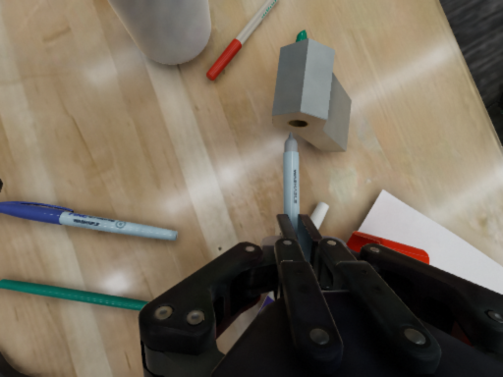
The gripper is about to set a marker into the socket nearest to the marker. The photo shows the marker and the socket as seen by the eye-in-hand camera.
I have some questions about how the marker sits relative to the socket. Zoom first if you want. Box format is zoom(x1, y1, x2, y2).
zoom(240, 90, 350, 200)
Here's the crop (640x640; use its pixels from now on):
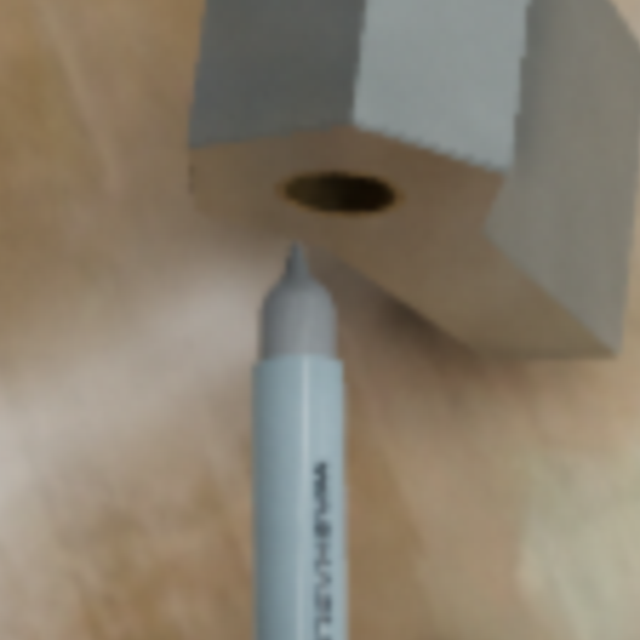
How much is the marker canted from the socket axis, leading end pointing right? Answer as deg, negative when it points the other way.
-7
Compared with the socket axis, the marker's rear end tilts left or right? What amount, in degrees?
right, 7°
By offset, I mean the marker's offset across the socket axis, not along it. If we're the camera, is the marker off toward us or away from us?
away from us
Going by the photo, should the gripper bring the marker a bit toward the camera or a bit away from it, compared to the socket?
A bit toward the camera, 6.4 mm.
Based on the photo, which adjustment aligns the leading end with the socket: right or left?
right
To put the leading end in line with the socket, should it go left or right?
right
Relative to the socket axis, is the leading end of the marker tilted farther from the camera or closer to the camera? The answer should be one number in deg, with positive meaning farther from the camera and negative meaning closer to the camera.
1
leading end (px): (296, 243)
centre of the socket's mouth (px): (340, 194)
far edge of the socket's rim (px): (337, 213)
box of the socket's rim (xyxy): [285, 173, 395, 213]
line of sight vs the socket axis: 70°
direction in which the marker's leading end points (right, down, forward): [0.01, -0.99, 0.12]
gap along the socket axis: 4.0 mm
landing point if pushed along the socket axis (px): (299, 210)
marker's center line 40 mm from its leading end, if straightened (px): (255, 582)
